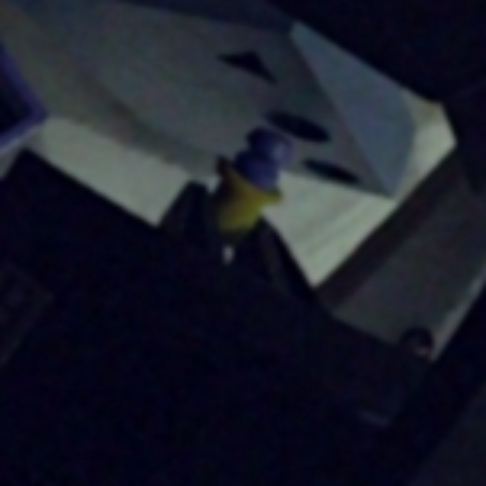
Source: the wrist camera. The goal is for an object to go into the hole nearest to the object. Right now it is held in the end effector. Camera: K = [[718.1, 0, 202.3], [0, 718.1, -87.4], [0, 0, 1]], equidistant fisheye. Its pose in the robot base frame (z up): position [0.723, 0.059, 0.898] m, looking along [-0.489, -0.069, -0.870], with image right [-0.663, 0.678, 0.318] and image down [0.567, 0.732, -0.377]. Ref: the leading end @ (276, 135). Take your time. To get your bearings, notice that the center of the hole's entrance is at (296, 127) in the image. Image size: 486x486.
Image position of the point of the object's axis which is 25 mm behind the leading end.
(228, 213)
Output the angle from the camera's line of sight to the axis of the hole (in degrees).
74°
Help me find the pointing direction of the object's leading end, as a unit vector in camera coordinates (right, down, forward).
[0.49, -0.87, 0.06]
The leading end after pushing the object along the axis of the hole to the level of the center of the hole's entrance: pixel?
(285, 114)
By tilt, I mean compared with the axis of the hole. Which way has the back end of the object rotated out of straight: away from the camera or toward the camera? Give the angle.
Away from the camera, 24°
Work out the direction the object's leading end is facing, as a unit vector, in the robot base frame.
[-0.85, -0.31, 0.44]
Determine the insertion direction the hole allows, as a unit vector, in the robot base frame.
[-0.94, -0.33, 0.00]
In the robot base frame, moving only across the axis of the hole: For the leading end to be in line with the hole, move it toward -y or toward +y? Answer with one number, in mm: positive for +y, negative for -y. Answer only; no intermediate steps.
6.2
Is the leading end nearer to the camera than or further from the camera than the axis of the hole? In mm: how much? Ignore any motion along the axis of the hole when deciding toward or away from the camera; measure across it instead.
Hard to tell from this view: somewhere between 15.0 mm nearer and 2.0 mm nearer. A closer look or another angle would help.
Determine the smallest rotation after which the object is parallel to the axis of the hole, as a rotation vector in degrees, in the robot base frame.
[9, -24, 0]
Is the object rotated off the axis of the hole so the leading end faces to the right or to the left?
right
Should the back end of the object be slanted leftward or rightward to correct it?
It should be slanted rightward.
